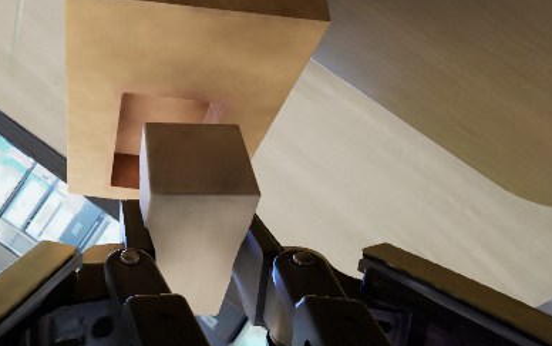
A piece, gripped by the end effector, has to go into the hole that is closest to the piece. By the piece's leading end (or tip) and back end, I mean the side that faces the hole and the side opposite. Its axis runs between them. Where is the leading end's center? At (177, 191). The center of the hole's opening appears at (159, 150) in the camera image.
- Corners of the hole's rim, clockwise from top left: (122, 91), (226, 103), (187, 195), (109, 186)
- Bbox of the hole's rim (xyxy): [109, 91, 226, 195]
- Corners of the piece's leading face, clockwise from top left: (143, 120), (239, 123), (204, 246), (128, 244)
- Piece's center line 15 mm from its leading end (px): (183, 225)
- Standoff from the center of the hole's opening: 21.7 mm
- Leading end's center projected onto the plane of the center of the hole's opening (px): (179, 138)
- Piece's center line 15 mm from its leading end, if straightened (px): (176, 232)
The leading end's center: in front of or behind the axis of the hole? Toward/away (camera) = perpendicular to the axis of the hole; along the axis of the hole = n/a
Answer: In front
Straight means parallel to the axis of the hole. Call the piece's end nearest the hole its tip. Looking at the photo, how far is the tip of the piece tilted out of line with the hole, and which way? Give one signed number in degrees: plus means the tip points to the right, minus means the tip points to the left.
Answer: -8°
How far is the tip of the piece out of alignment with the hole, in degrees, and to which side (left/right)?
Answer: 8 degrees, left
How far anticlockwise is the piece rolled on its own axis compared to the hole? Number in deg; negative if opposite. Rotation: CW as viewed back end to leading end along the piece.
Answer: 1
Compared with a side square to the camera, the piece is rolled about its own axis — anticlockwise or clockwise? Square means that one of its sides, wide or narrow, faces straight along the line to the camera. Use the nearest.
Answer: Clockwise
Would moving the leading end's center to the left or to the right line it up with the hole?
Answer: Left
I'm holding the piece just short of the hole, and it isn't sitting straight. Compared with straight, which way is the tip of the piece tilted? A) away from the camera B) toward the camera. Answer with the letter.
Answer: A
